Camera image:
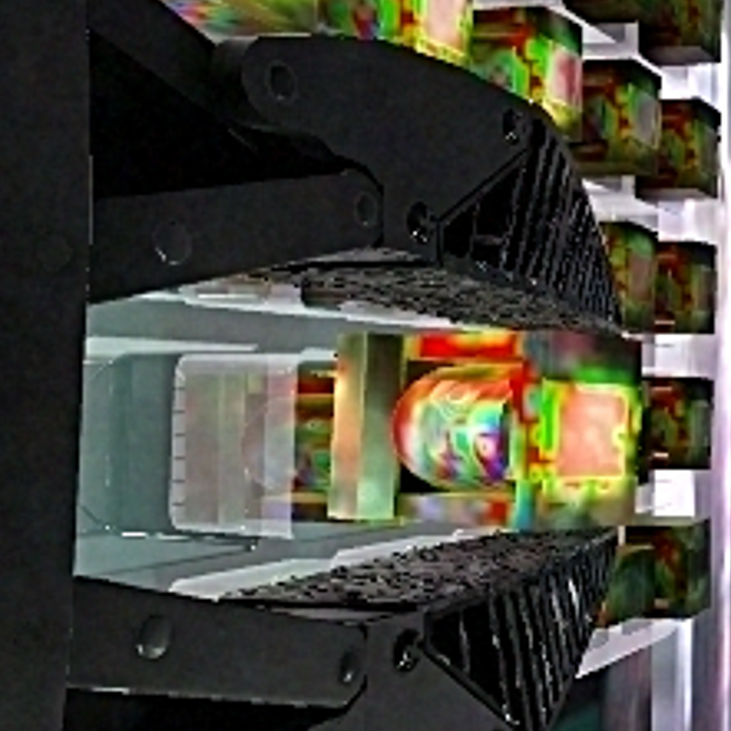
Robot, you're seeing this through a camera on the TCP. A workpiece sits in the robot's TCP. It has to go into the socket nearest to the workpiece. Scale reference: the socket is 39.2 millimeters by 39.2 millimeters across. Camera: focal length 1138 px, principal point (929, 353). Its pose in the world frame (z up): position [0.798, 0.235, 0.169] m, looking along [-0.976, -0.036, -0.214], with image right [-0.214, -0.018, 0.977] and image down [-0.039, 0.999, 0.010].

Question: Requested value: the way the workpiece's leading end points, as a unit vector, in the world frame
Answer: [-0.36, 0.01, -0.93]
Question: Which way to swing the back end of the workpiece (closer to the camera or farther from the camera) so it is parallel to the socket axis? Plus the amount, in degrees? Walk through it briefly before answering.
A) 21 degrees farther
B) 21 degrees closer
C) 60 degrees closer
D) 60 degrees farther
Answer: If it were straight, the workpiece would be seen about 53° from end-on
It's seen about 32° from end-on
Its back end leans 53 - 32 = 21° closer to the camera, so its leading end points farther from the camera
So: A
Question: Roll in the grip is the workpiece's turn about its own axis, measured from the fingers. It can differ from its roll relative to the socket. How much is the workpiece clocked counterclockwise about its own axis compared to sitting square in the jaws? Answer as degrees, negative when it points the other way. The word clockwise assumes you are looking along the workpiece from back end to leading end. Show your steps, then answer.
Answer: Across its leading end, its midline runs from (405, 494) to (413, 357)
Square in the fingers, that would run from (406, 494) to (411, 357)
So it's rolled about 1° clockwise
So: -1
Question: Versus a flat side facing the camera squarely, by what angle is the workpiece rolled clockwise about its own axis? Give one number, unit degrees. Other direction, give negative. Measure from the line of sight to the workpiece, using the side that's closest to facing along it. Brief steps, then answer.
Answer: Across its leading end, its midline runs from (405, 494) to (413, 357)
Square to the camera, that would run from (405, 494) to (413, 357)
So it's rolled about 0°
So: 0
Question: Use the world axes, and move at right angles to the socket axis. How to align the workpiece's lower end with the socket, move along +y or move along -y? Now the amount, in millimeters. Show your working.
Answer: Move down in the image ≈ 6.3 mm, along [0.06, 1.00, 0.00]
Move farther from the camera ≈ -15.9 mm, along [-1.00, 0.06, 0.00]
y: 6.3 × 1.0 + -15.9 × 0.06 = 5.3 mm
So: 5.3 mm +y
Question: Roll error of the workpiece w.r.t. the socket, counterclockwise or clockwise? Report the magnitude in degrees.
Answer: 2 degrees clockwise
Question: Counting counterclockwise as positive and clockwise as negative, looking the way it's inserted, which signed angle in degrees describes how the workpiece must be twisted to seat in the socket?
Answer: 2°
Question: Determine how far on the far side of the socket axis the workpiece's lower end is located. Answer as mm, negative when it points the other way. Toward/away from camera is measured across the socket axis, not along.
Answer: 15.9
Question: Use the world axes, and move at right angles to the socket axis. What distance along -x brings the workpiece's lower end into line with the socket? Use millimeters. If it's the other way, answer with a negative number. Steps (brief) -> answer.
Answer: Move down in the image ≈ 6.3 mm, along [0.06, 1.00, 0.00]
Move farther from the camera ≈ -15.9 mm, along [-1.00, 0.06, 0.00]
x: 6.3 × 0.06 + -15.9 × -1.0 = 16.3 mm
So: -16.3
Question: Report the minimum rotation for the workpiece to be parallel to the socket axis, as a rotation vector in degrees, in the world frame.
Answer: [-1, -21, 0]
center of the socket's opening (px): (177, 452)
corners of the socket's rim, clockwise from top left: (77, 336), (267, 347), (259, 549), (66, 580)
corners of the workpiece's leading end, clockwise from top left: (333, 351), (483, 363), (477, 491), (324, 497)
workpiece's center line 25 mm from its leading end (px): (491, 427)
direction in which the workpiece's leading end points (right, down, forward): [-0.84, 0.02, 0.55]
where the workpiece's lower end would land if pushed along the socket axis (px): (248, 421)
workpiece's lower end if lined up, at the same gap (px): (347, 458)
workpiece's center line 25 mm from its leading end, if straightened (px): (527, 428)
